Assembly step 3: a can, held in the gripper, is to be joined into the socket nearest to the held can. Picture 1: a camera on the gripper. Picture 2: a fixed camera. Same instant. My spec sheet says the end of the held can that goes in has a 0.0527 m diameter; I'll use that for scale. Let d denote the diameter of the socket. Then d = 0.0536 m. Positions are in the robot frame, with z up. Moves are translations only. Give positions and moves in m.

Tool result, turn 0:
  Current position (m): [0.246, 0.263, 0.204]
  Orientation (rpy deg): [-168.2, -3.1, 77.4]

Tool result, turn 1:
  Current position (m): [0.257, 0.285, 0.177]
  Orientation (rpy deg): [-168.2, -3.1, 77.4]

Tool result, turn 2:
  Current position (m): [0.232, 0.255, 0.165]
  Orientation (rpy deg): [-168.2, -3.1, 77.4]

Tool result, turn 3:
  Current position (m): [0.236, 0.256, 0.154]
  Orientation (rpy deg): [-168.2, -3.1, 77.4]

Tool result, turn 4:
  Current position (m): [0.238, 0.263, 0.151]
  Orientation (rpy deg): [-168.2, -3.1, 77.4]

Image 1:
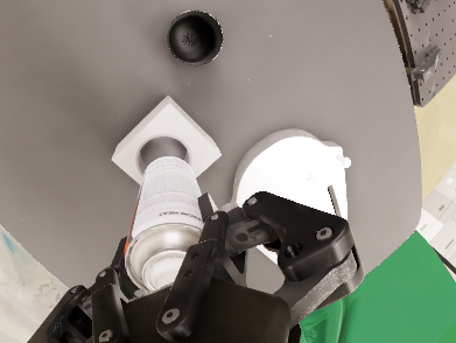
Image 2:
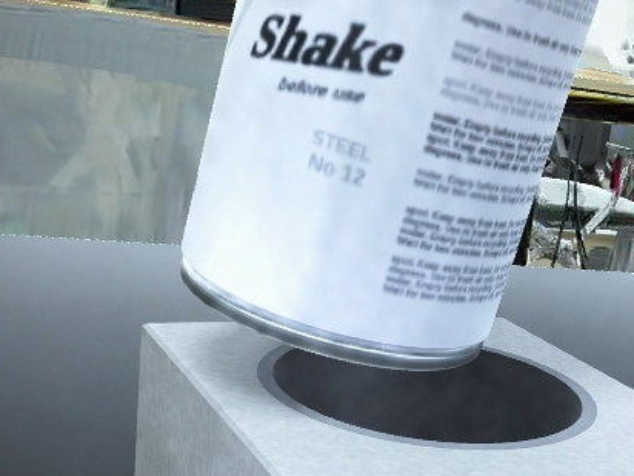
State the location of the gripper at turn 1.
[0.257, 0.285, 0.177]
